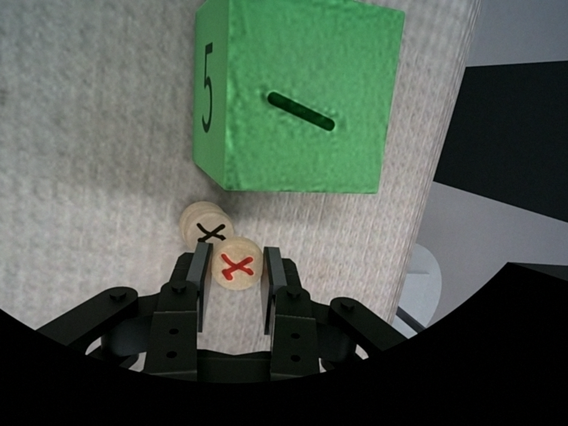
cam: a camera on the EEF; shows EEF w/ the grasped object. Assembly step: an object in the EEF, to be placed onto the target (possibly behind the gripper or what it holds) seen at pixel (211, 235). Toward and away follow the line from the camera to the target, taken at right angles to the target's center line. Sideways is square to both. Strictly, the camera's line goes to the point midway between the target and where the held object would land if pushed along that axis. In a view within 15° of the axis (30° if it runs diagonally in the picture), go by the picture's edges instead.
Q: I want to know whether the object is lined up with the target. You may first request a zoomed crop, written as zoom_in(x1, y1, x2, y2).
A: zoom_in(150, 170, 310, 330)
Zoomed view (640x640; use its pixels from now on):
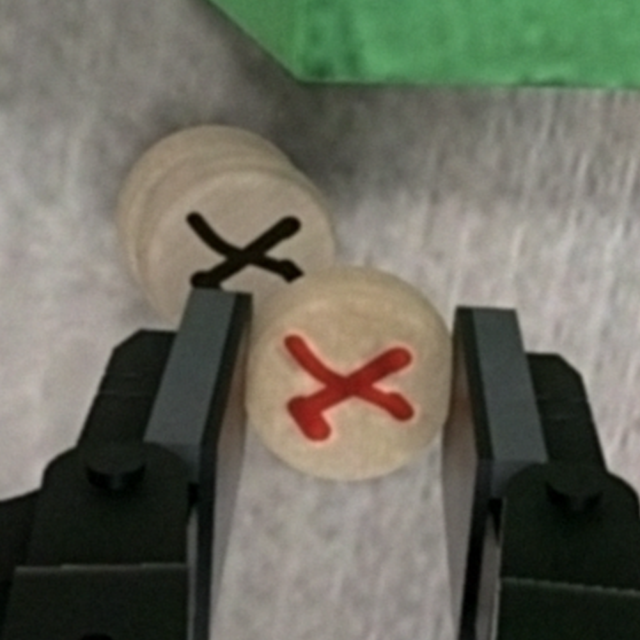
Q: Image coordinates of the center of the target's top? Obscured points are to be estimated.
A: [245, 263]
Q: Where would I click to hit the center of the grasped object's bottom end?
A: [350, 353]
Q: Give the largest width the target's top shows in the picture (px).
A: 194 px
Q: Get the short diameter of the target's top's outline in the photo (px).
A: 173 px
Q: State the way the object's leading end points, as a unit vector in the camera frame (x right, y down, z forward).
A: [-0.09, -0.33, 0.94]
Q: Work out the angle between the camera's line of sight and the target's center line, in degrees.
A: 23°
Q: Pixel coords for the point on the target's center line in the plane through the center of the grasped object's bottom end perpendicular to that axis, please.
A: [267, 303]
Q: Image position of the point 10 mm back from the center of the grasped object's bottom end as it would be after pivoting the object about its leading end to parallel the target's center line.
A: [372, 388]
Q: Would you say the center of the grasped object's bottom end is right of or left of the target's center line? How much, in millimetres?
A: right, 5.2 mm
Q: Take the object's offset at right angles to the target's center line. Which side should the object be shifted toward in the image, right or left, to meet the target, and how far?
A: Left, 5.2 mm
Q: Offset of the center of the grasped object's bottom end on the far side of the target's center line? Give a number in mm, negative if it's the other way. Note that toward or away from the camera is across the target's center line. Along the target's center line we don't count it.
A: 11.1
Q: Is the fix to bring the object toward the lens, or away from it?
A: Toward the lens, 11.1 mm.
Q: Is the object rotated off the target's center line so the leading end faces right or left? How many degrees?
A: right, 15°
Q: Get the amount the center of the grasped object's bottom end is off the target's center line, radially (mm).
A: 12.2 mm
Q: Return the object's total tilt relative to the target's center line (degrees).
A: 16°
